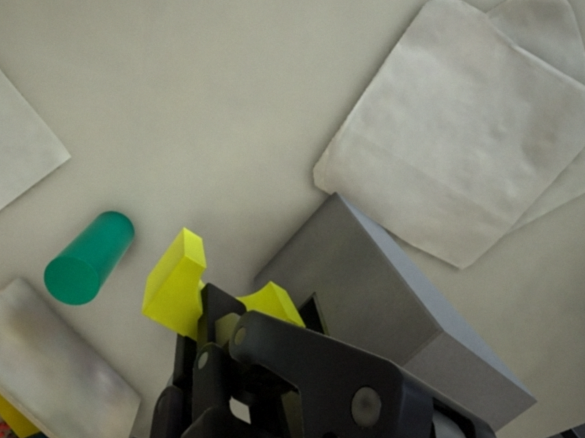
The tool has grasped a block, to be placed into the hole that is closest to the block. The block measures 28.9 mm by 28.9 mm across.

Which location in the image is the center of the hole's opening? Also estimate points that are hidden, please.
(295, 344)

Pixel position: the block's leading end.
(275, 331)

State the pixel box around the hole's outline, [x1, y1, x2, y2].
[268, 296, 329, 400]

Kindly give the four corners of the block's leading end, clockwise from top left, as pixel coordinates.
(285, 290), (306, 327), (264, 380), (250, 335)

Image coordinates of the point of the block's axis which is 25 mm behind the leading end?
(232, 306)

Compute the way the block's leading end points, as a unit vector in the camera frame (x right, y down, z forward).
[0.80, 0.55, 0.23]

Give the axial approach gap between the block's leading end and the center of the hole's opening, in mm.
6.7

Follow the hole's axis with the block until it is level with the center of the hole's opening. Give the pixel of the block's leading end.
(287, 339)

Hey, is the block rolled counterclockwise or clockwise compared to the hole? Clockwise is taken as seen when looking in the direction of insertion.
Counterclockwise

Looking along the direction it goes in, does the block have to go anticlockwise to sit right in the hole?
No

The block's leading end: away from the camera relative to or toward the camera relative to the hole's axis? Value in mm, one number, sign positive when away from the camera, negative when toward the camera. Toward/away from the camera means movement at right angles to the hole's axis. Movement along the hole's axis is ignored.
+8.0

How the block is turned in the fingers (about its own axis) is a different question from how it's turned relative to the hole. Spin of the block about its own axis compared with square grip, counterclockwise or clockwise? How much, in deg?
8° counterclockwise

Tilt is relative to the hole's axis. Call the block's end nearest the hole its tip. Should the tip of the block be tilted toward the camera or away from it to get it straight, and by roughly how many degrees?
Toward the camera, 5°

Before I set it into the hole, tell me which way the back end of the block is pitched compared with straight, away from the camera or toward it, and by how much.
Toward the camera by 5°
